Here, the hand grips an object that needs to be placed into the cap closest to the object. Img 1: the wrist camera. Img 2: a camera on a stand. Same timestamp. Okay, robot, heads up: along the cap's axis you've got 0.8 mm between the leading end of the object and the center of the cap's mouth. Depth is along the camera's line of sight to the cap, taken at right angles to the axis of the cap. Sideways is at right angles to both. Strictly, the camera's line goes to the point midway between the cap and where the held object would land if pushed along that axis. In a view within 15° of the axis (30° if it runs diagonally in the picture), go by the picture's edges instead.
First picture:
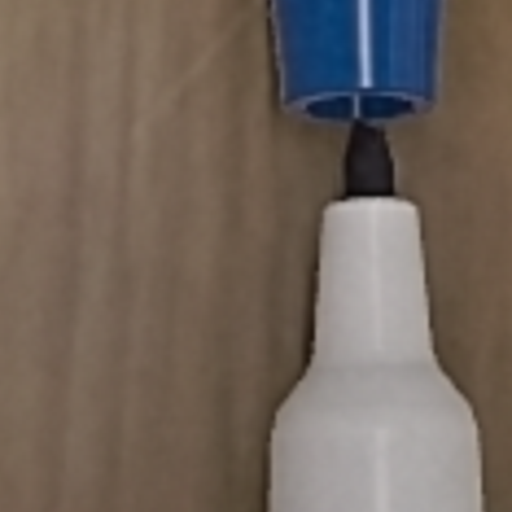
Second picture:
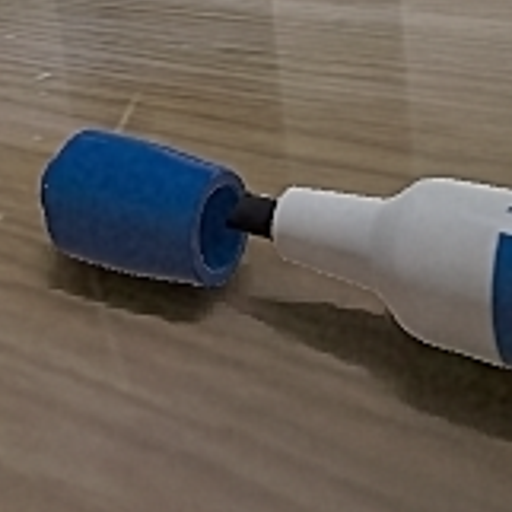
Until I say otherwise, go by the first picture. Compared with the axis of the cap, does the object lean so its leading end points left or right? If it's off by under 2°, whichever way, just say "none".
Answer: none
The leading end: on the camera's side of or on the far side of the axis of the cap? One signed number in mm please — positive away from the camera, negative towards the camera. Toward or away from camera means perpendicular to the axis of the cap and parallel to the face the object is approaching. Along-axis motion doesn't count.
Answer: -1.8
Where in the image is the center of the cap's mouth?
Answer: (359, 108)
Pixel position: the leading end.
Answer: (362, 112)
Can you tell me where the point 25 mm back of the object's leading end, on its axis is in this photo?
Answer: (367, 404)
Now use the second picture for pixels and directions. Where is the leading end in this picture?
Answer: (226, 214)
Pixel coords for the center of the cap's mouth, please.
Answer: (222, 227)
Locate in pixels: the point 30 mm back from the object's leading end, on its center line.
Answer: (458, 272)
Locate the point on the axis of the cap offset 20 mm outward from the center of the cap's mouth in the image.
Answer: (367, 264)
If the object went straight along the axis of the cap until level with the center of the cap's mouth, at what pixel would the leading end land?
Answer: (221, 213)
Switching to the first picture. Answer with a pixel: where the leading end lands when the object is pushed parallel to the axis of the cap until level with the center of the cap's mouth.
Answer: (362, 104)
